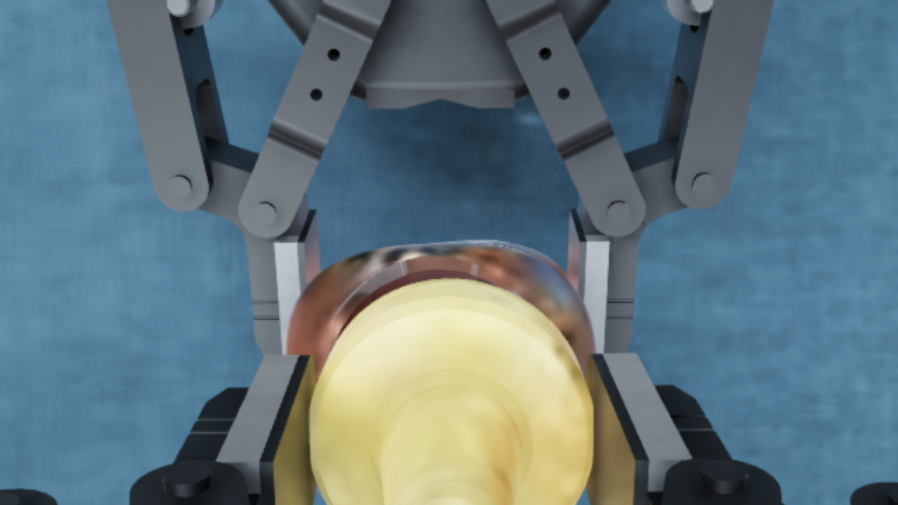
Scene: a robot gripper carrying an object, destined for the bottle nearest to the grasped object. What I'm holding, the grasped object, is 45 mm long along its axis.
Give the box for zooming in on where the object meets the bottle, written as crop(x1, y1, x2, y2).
crop(270, 25, 750, 505)
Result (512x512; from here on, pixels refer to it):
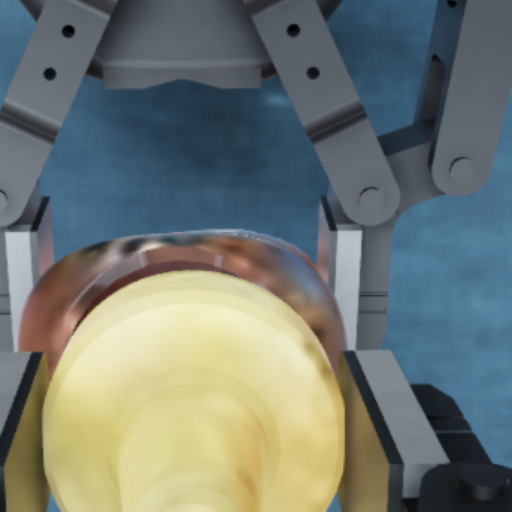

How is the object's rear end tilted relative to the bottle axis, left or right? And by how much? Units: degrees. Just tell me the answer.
0°

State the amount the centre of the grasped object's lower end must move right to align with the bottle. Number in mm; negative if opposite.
-1.9

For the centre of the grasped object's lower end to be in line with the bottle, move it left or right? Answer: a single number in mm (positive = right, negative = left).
-1.9

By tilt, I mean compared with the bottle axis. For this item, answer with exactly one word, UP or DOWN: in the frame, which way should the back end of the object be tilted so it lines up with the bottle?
UP

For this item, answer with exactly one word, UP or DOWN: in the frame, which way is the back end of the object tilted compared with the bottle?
DOWN

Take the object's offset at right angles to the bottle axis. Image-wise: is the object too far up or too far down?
Too far down

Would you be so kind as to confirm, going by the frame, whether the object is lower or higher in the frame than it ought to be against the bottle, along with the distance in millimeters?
Lower, 3.2 mm

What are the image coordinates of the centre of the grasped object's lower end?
(193,409)

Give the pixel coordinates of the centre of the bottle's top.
(181,381)

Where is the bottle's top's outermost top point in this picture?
(181,261)

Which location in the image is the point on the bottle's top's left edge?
(61,381)

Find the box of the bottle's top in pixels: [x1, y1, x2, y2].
[62, 262, 299, 501]

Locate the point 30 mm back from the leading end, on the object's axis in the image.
(193,485)

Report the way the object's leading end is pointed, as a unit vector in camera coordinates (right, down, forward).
[0.00, -0.15, 0.99]

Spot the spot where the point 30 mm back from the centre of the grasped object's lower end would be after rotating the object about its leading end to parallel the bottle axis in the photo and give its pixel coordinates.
(193,446)

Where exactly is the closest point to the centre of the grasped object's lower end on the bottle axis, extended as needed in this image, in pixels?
(180,388)

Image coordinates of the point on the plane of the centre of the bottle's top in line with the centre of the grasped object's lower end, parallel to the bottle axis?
(193,402)

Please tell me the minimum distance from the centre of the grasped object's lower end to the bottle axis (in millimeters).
3.7 mm
